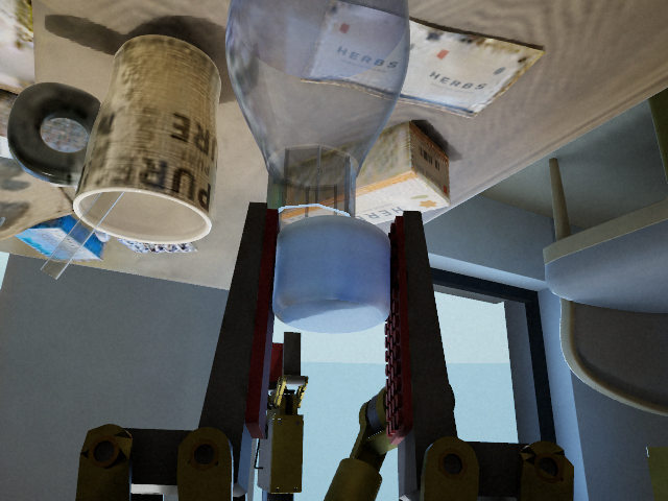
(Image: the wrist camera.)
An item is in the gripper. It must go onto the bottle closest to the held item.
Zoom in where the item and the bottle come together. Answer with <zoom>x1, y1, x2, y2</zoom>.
<zoom>220, 140, 450, 370</zoom>
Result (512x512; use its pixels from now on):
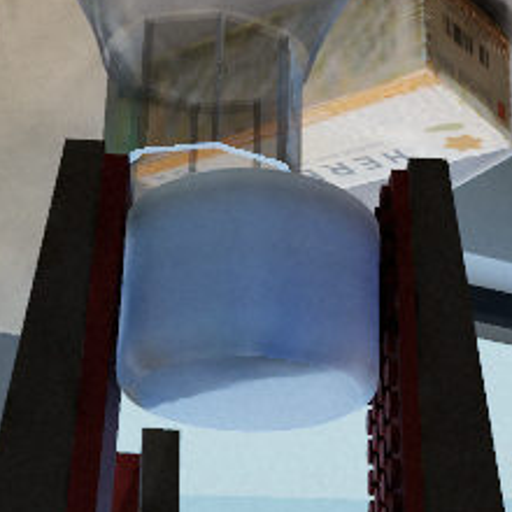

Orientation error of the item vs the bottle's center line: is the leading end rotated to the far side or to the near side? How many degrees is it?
5.5 deg to the far side

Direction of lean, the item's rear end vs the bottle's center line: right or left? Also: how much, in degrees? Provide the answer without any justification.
0.3 deg left

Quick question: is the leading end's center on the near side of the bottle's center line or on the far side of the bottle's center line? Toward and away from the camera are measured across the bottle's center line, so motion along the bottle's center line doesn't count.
Near side

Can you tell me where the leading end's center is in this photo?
(252, 227)

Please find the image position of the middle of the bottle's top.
(201, 186)

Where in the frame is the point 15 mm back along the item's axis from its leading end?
(248, 337)

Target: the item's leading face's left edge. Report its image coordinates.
(125, 222)

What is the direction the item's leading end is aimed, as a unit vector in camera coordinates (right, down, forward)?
[0.03, -0.89, 0.45]

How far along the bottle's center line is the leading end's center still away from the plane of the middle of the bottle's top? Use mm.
7 mm

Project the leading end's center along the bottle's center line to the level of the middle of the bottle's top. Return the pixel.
(253, 174)

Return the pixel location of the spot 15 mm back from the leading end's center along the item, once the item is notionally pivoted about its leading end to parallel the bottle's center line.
(249, 341)

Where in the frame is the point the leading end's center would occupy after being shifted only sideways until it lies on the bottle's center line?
(199, 238)
